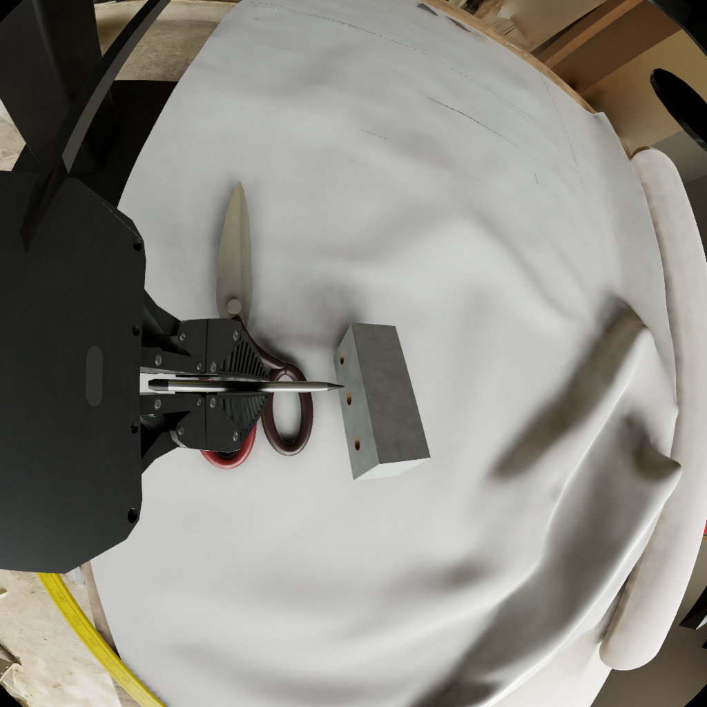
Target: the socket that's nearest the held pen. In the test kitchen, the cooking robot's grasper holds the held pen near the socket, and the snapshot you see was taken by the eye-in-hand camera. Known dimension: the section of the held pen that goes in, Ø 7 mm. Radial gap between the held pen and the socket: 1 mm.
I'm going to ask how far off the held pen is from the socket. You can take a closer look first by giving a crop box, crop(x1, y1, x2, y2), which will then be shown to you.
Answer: crop(290, 350, 390, 450)
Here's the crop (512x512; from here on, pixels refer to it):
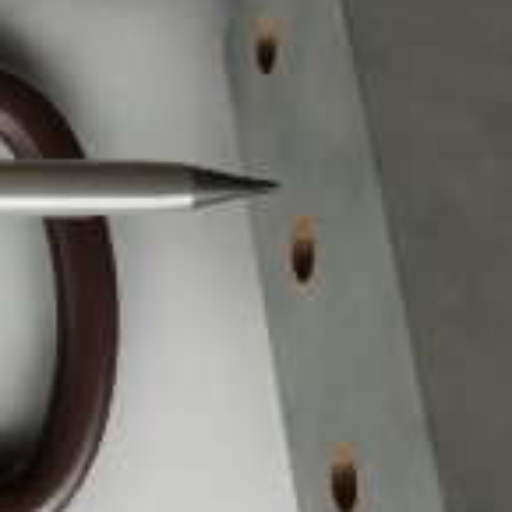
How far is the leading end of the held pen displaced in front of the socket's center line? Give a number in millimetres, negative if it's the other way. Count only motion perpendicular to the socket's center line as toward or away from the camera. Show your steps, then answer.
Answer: Leading end at (278, 186), socket at (302, 250)
Gap along the axis ≈ 1.8 mm
Pushed straight in, it lands at (291, 186)
Its miss has a component of 11.0 px away from the viewer
Scale that way ≈ 2.53 px/mm
Offset = 11.0 / 2.53 = 4.3 mm
Answer: -4.3
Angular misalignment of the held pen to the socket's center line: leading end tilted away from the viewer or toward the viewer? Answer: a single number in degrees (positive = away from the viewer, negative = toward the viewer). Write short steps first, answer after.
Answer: Leading end at (278, 186)
30 mm back along its center line: (71, 187)
If it were straight, that would be at (66, 185)
The difference has a component of 4.4 px toward the viewer
At about 1.66 px/mm, that's 4.4 / 1.66 = 2.7 mm
Its rear end leans asin(2.7 / 30) = 5° that way, so its leading end points away from the viewer
Answer: 5
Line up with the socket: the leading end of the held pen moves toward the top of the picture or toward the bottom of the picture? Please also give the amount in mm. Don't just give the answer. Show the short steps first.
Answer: Leading end at (278, 186), socket at (302, 250)
Gap along the axis ≈ 1.8 mm
Pushed straight in, it lands at (291, 186)
Its miss has a component of 64.0 px toward the top of the picture
Scale that way ≈ 7.27 px/mm
Offset = 64.0 / 7.27 = 8.8 mm
Answer: 8.8 mm down
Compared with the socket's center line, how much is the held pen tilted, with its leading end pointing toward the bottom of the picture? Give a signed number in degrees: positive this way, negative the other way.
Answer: -1
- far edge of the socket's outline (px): (291, 250)
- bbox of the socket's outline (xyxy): [291, 217, 314, 283]
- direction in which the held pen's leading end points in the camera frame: [0.90, 0.03, 0.44]
